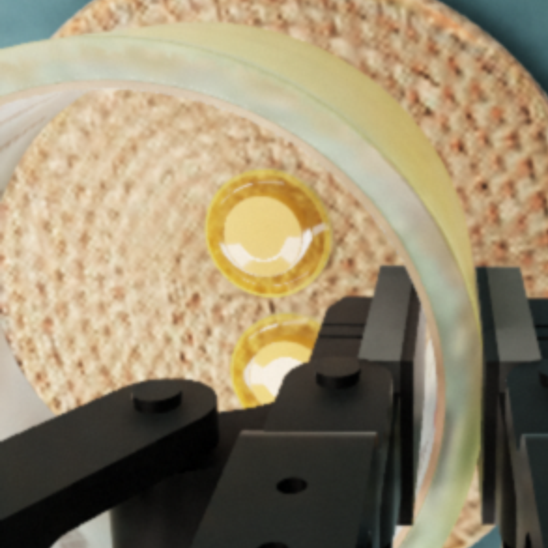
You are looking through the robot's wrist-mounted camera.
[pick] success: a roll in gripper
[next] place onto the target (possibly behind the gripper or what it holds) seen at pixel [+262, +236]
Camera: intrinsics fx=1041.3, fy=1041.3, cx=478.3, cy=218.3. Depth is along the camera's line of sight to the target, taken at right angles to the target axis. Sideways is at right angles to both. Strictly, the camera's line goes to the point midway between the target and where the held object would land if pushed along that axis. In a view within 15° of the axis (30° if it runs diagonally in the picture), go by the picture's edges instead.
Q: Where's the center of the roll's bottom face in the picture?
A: [217, 281]
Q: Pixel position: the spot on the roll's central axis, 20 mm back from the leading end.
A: [190, 317]
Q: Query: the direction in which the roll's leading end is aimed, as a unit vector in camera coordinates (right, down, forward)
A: [-0.04, -0.22, 0.98]
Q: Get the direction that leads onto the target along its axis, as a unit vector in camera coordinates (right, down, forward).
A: [0.15, -0.19, 0.97]
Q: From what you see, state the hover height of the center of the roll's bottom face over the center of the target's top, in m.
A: 0.0551
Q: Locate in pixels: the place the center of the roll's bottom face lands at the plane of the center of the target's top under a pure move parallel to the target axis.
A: [314, 221]
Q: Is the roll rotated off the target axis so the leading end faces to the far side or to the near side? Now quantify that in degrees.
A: 9° to the far side
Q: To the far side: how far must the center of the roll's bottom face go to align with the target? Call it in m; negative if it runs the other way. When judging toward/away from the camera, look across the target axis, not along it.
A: 0.0126
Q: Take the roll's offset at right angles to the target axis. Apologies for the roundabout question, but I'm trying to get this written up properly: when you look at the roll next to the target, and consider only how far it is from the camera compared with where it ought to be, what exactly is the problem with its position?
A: It's too close to the camera
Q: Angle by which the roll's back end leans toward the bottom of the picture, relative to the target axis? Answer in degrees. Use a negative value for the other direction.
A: 7
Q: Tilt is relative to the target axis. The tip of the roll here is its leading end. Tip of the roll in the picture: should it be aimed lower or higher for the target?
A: lower
